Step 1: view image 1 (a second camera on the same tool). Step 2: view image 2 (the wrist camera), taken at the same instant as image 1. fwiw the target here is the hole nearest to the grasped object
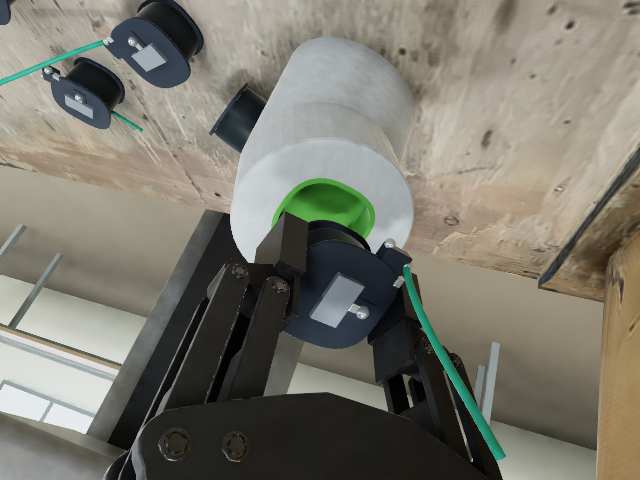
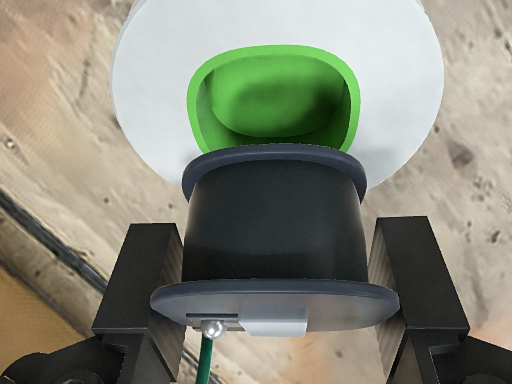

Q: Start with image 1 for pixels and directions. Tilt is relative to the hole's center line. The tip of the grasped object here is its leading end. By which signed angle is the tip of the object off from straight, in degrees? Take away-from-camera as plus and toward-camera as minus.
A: +9.6°
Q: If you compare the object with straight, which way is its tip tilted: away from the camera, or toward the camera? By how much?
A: Away from the camera, 9.6 degrees
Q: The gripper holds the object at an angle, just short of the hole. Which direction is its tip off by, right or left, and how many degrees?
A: Left, 7.6 degrees
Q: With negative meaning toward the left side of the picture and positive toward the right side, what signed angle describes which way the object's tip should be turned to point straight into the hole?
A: +7.6°
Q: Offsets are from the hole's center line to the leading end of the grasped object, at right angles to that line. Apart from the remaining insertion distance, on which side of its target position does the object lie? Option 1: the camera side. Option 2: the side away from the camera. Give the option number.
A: 2
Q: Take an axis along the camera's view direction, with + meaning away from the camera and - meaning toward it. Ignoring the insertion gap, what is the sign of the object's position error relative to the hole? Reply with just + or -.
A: +
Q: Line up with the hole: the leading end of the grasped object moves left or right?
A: Right
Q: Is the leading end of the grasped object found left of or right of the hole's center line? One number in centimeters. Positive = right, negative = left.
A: -0.18
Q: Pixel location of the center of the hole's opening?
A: [323, 223]
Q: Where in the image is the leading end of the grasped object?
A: [322, 264]
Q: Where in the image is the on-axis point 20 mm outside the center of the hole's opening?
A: [327, 257]
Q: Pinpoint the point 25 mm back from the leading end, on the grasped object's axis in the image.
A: [338, 305]
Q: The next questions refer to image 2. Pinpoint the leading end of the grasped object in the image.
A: [273, 191]
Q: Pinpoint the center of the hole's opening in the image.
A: [273, 122]
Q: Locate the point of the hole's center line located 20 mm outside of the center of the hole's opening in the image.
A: [272, 194]
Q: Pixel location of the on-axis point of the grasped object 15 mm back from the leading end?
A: [274, 275]
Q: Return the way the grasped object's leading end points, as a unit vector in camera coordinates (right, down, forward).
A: [0.02, -0.89, 0.45]
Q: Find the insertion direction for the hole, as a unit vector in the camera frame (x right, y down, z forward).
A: [0.04, -0.78, 0.63]
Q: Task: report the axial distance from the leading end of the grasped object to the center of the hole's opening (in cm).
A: 2.12 cm
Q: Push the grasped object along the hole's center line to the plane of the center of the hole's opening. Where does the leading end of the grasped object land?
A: [274, 113]
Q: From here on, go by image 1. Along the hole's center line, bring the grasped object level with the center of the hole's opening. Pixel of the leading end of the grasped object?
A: [318, 227]
